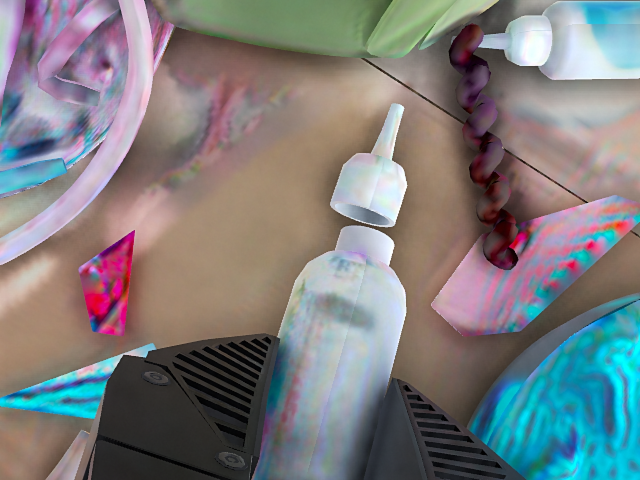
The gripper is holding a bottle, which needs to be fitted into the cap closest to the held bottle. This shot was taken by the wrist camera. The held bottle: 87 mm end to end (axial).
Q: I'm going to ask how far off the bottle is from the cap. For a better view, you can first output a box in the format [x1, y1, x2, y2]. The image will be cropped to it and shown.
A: [240, 140, 510, 410]
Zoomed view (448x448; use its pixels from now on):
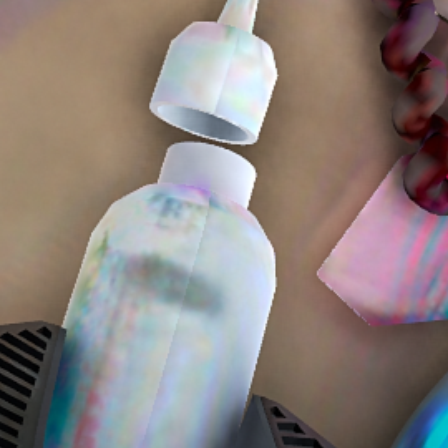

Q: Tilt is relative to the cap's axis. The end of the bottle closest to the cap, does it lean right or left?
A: It leans left.

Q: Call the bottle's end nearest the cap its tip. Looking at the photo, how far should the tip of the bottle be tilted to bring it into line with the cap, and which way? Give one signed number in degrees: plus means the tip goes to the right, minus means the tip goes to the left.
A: 2°

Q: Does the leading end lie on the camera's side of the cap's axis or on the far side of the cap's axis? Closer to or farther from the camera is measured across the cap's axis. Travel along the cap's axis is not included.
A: Camera's side

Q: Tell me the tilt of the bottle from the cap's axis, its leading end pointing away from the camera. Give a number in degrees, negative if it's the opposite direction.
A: 12
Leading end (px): [211, 164]
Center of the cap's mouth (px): [202, 123]
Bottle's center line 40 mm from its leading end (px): [145, 391]
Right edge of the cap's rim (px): [248, 138]
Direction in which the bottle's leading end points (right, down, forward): [0.28, -0.88, 0.38]
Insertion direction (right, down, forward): [0.31, -0.93, 0.18]
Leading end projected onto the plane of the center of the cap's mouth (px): [225, 120]
